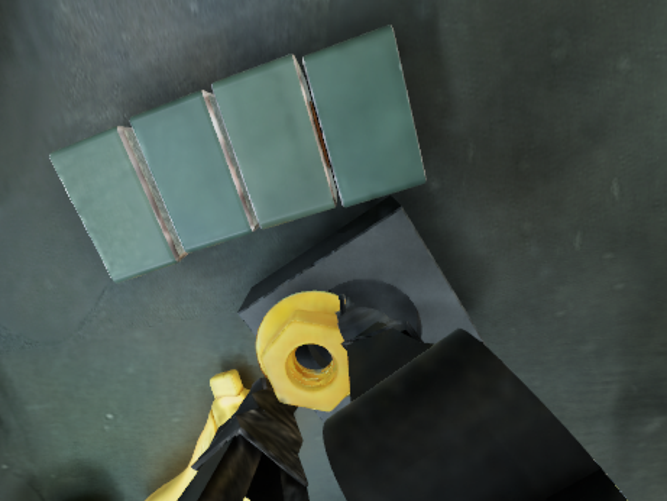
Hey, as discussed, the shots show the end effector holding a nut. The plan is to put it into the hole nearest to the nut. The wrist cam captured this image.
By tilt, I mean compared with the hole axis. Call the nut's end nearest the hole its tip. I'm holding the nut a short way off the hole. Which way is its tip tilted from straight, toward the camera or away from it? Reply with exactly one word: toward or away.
away

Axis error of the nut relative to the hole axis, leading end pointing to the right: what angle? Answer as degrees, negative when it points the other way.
+2

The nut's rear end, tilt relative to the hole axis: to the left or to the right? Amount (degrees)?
2 degrees left

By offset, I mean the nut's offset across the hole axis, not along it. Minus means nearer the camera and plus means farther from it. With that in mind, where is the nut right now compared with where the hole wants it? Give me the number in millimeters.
-2 mm

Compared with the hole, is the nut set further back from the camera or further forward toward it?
Further forward

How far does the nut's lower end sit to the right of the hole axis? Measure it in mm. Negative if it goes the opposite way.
-14

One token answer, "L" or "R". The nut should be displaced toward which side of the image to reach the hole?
R

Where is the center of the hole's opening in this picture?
(363, 333)

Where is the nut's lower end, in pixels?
(315, 348)

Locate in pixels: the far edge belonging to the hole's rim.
(364, 383)

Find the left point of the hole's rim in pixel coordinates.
(306, 335)

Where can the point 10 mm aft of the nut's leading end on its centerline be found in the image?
(312, 363)

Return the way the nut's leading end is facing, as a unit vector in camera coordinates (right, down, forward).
[0.10, -0.28, 0.95]

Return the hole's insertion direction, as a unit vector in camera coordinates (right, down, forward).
[0.06, -0.35, 0.94]

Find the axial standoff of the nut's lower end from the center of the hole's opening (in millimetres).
12

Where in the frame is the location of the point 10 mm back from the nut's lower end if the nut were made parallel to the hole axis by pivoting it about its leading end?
(313, 366)

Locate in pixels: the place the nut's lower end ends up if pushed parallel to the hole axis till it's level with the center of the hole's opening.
(316, 330)

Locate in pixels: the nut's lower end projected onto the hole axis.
(366, 352)
